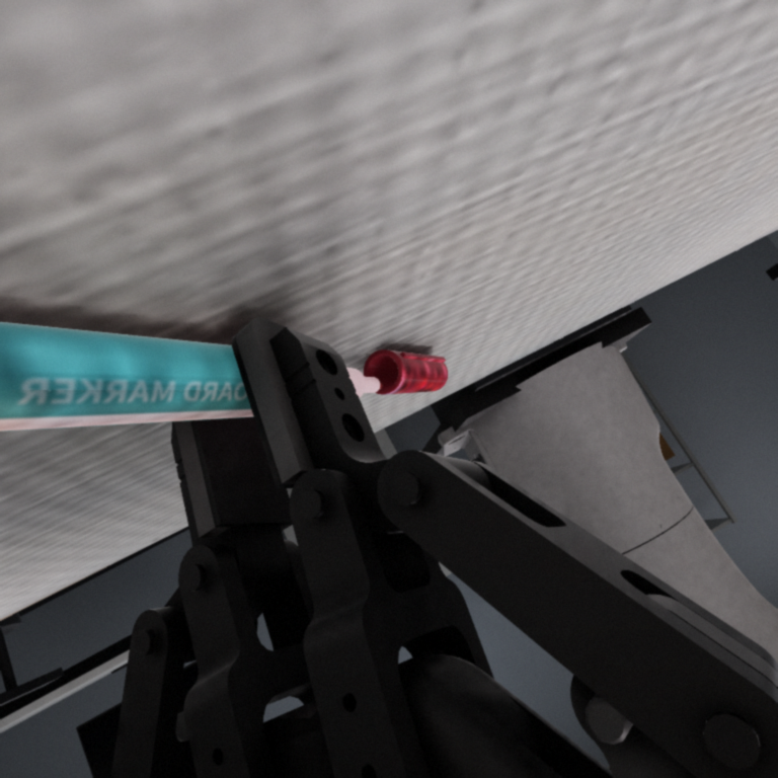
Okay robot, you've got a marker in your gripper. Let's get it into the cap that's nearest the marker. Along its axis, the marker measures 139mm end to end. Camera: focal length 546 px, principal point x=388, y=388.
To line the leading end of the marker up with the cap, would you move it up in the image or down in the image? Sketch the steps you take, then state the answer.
Leading end at x=380, y=385, cap at x=382, y=372
Gap along the axis ≈ 2.1 mm
Pushed straight in, it lands at x=383, y=385
Its miss has a component of 13.0 px down in the image
Scale that way ≈ 2.92 px/mm
Offset = 13.0 / 2.92 = 4.5 mm
Final answer: Up
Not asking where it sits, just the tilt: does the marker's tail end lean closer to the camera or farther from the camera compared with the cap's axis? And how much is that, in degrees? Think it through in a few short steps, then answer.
If it were straight, the marker would be seen about 27° from end-on
It's seen about 28° from end-on
Its tail end leans 28 - 27 = 1° farther from the camera, so its leading end points closer to the camera
Final answer: 1° farther
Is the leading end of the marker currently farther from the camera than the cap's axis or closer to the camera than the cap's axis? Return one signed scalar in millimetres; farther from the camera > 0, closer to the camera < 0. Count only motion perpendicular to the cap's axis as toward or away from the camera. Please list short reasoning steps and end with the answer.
Leading end at x=380, y=385, cap at x=382, y=372
Gap along the axis ≈ 2.1 mm
Pushed straight in, it lands at x=383, y=385
Its miss has a component of 0.8 px closer to the camera
Scale that way ≈ 2.59 px/mm
Offset = 0.8 / 2.59 = 0.3 mm
Final answer: -0.3
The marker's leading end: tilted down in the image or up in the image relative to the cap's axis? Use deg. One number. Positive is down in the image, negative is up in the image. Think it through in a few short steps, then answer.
Leading end at x=380, y=385
50 mm back along its center line: x=290, y=383
If it were straight, that would be at x=290, y=385
The difference has a component of 2.3 px up in the image
At about 3.88 px/mm, that's 2.3 / 3.88 = 0.6 mm
Its tail end leans asin(0.6 / 50) = 1° that way, so its leading end points down in the image
Final answer: +1
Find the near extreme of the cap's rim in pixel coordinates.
x=397, y=372
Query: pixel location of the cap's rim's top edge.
x=382, y=355
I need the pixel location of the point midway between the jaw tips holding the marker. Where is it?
x=250, y=387
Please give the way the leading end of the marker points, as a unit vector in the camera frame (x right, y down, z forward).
[0.45, 0.00, 0.89]
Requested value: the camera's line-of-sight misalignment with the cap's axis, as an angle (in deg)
27
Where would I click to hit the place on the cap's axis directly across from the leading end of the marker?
x=379, y=371
